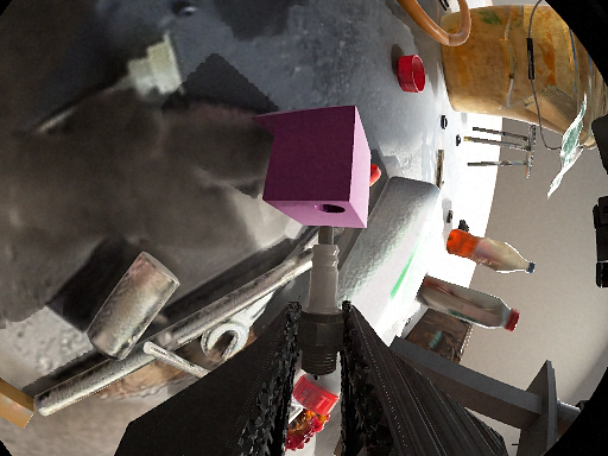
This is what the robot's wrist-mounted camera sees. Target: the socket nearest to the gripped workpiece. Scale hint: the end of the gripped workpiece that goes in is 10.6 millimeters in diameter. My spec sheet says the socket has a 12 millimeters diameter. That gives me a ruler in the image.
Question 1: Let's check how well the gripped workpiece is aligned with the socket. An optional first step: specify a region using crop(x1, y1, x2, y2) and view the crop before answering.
crop(230, 170, 390, 330)
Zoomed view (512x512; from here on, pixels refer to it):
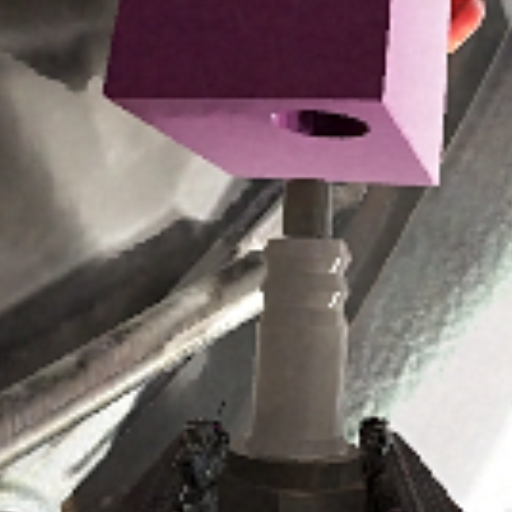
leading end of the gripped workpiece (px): (308, 180)
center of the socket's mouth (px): (321, 124)
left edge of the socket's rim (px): (271, 119)
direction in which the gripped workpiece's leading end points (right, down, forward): [0.05, -0.99, 0.10]
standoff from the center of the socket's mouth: 7.4 mm
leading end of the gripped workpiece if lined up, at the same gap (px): (314, 183)
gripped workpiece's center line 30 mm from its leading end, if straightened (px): (277, 433)
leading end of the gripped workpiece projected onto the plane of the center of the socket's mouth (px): (315, 120)

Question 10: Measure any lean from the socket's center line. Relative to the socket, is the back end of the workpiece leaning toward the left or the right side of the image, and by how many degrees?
Toward the right side, 4 degrees
